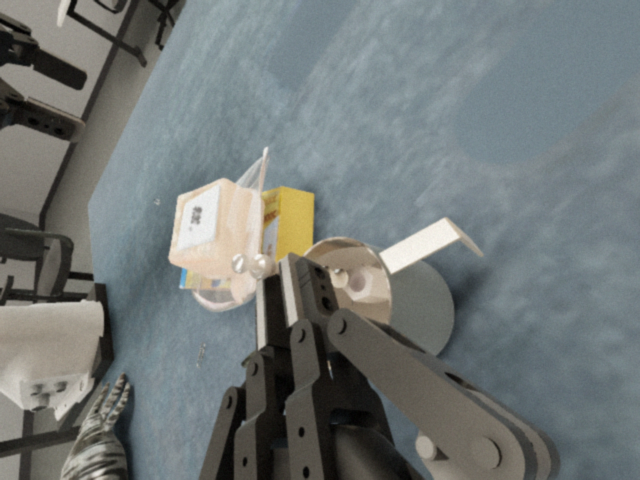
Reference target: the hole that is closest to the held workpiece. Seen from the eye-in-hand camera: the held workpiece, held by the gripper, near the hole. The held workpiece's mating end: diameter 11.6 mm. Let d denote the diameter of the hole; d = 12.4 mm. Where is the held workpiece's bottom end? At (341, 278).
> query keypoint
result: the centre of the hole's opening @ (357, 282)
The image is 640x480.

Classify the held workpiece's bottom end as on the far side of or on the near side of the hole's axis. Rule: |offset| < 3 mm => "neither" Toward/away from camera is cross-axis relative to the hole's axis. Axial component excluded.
far side
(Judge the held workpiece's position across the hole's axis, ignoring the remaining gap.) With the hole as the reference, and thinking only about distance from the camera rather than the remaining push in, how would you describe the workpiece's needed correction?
Closer to the camera
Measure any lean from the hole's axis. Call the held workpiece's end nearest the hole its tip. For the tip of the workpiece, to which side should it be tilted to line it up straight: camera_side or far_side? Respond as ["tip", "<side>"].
["tip", "camera_side"]
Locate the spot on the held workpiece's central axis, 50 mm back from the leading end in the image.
(285, 270)
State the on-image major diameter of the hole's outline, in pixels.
19 px
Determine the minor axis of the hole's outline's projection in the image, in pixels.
16 px
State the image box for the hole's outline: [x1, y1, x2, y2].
[349, 272, 365, 292]
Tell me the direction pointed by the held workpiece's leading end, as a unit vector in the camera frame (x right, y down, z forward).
[0.61, 0.18, 0.77]
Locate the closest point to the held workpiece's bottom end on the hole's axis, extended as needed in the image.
(346, 280)
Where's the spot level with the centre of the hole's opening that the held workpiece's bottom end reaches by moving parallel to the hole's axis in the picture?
(352, 280)
